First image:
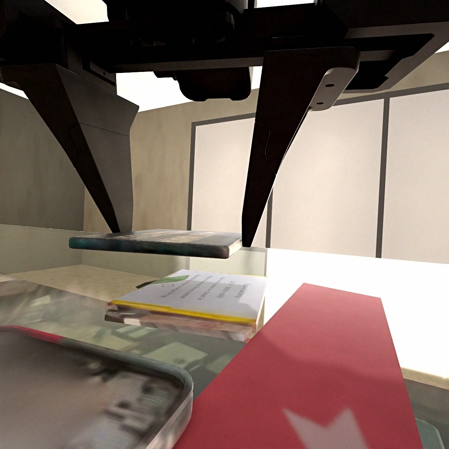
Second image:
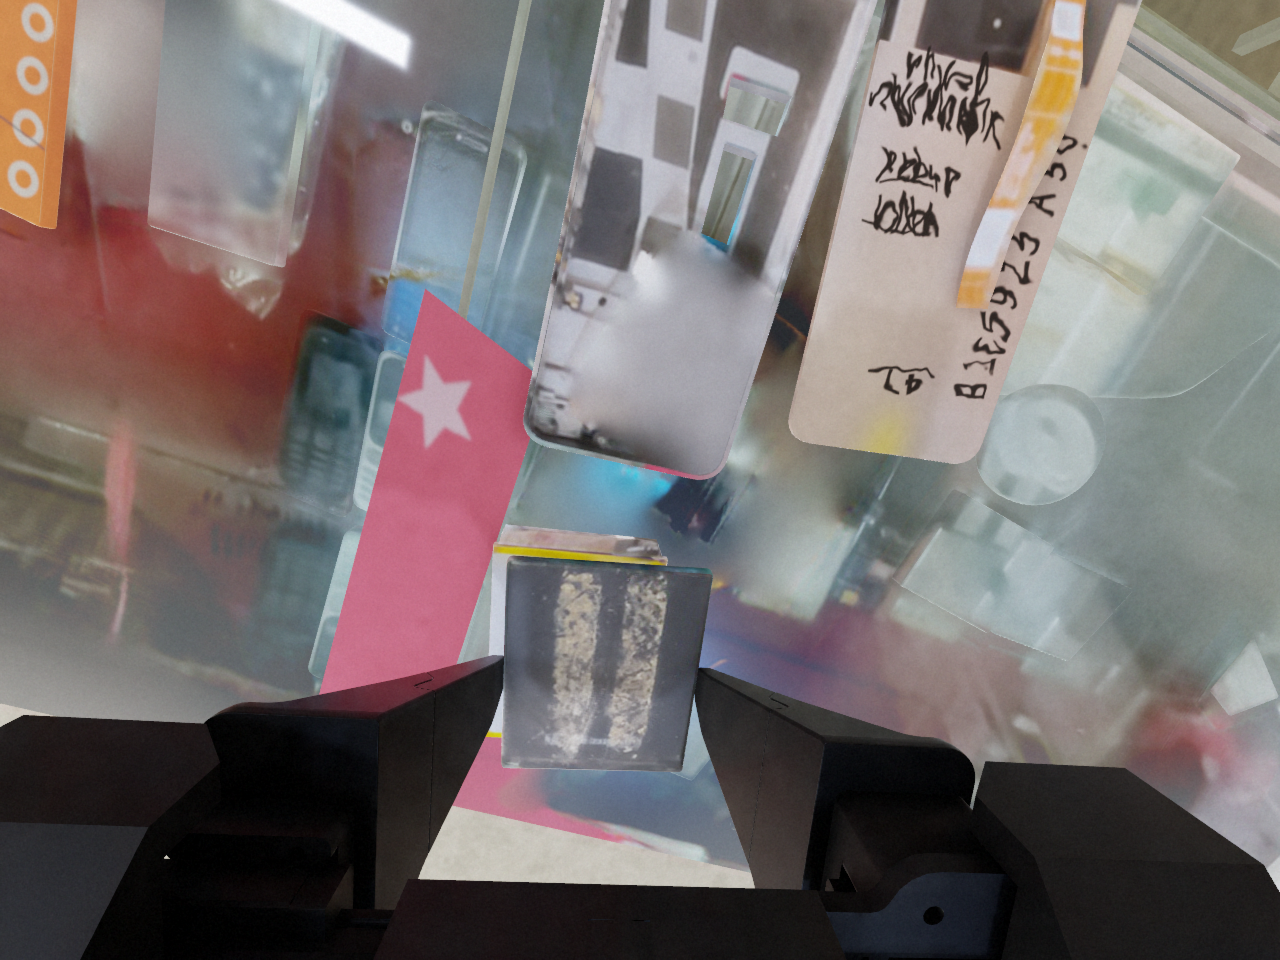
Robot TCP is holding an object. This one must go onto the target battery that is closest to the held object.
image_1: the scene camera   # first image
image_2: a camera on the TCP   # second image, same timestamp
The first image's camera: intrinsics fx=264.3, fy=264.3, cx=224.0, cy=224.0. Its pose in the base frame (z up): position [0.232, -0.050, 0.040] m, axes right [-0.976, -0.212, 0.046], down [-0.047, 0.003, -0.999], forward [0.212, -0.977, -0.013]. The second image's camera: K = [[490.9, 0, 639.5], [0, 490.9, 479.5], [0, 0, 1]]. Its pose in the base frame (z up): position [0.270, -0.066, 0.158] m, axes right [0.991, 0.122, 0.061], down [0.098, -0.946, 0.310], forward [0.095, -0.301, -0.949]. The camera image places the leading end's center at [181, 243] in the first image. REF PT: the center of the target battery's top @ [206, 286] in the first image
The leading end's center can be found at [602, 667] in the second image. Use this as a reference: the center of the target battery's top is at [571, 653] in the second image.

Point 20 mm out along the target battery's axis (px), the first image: [208, 248]
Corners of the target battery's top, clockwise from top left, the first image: [103, 303], [181, 268], [269, 276], [258, 322]
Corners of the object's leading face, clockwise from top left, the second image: [508, 553], [711, 565], [680, 762], [502, 759]
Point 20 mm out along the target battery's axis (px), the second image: [567, 693]
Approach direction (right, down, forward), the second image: [-0.06, -0.31, 0.95]
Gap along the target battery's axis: 22.8 mm
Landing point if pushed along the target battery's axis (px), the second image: [602, 625]
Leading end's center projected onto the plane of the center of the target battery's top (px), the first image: [178, 290]
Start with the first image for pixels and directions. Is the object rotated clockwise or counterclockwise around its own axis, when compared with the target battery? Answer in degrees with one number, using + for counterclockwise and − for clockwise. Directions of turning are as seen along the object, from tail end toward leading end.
1
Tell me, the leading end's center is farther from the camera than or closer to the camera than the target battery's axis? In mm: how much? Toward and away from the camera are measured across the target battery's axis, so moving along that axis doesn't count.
Closer, 9.4 mm
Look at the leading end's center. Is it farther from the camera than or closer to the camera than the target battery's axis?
Closer
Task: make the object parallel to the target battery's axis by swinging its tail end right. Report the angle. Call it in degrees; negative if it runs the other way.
1
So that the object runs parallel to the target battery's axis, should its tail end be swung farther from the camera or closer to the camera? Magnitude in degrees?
Farther, 1°
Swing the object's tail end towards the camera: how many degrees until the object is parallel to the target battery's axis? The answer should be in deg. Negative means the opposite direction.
-1
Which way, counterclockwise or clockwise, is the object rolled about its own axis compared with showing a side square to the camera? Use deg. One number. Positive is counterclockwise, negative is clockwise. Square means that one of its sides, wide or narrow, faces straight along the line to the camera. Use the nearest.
-20
